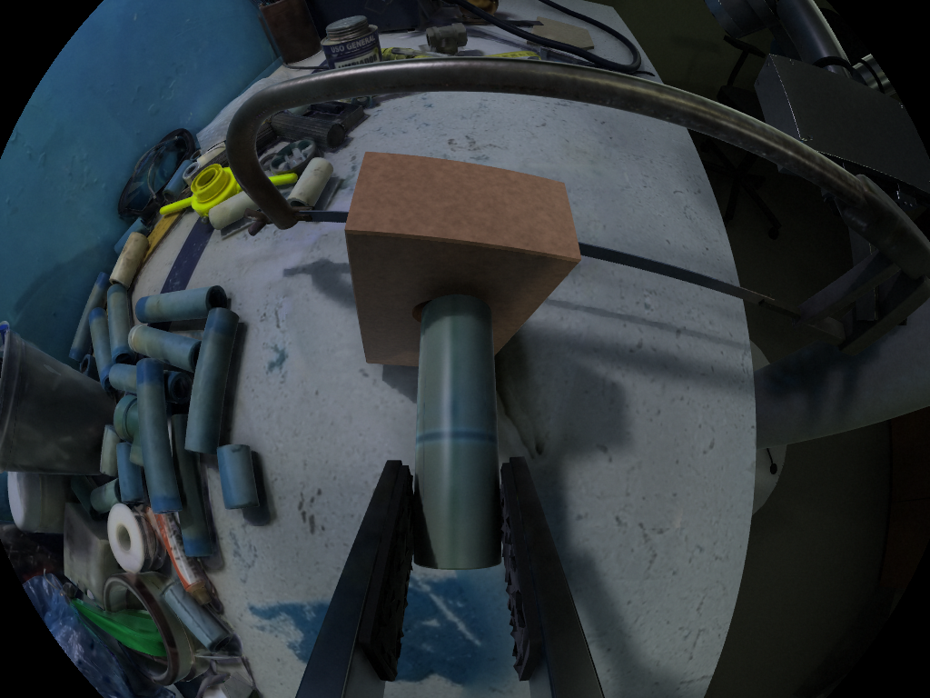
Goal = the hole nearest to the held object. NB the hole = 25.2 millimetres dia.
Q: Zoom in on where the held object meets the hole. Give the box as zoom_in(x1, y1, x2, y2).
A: zoom_in(200, 200, 670, 670)
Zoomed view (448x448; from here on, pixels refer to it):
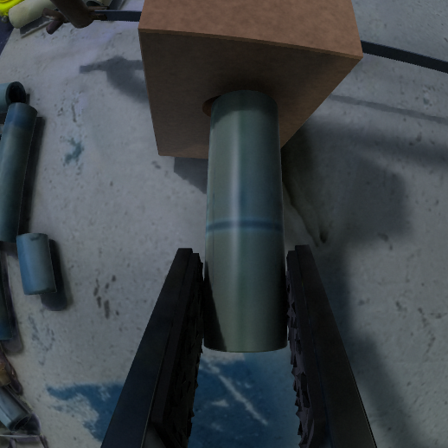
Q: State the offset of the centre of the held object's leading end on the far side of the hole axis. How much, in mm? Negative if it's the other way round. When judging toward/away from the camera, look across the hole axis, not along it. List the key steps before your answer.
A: Leading end at (244, 108), hole at (233, 109)
Gap along the axis ≈ 4.4 mm
Pushed straight in, it lands at (244, 98)
Its miss has a component of 11.3 px closer to the camera
Scale that way ≈ 1.16 px/mm
Offset = 11.3 / 1.16 = 9.7 mm
=> -9.7
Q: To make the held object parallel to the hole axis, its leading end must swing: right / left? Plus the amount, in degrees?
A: 0°
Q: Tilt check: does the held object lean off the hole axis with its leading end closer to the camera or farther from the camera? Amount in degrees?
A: 8° farther
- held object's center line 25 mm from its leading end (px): (244, 172)
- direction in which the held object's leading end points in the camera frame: [-0.01, -0.89, 0.46]
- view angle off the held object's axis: 57°
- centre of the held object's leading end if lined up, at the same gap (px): (233, 119)
